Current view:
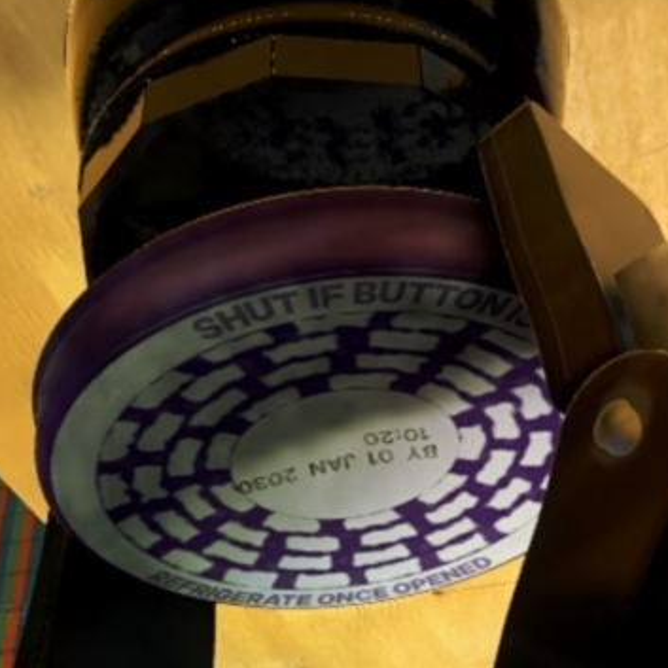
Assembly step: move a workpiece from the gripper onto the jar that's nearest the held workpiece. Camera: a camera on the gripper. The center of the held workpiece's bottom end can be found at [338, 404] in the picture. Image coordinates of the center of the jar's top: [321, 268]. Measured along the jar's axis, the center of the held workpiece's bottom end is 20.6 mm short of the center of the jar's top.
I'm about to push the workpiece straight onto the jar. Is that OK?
Not yet. Tilt the workpiece's tail end 5° left, pivoting on its leading end. Move the workpiece 2 mm left. Then guide it straight on.

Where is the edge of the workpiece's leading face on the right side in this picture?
[626, 378]

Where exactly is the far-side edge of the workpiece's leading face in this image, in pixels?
[340, 550]

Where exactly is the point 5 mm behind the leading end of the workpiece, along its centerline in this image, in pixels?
[343, 441]

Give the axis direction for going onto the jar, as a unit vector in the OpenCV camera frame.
[-0.02, -0.79, 0.62]

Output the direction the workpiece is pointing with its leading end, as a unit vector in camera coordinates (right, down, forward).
[-0.11, -0.76, 0.64]

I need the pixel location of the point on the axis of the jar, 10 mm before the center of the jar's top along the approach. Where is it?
[322, 331]

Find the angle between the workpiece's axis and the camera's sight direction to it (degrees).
54°

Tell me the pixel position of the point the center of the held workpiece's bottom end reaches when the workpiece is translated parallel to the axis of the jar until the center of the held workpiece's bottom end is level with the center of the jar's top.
[335, 268]

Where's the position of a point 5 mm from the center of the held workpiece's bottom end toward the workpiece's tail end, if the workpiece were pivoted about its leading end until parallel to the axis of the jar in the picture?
[339, 442]
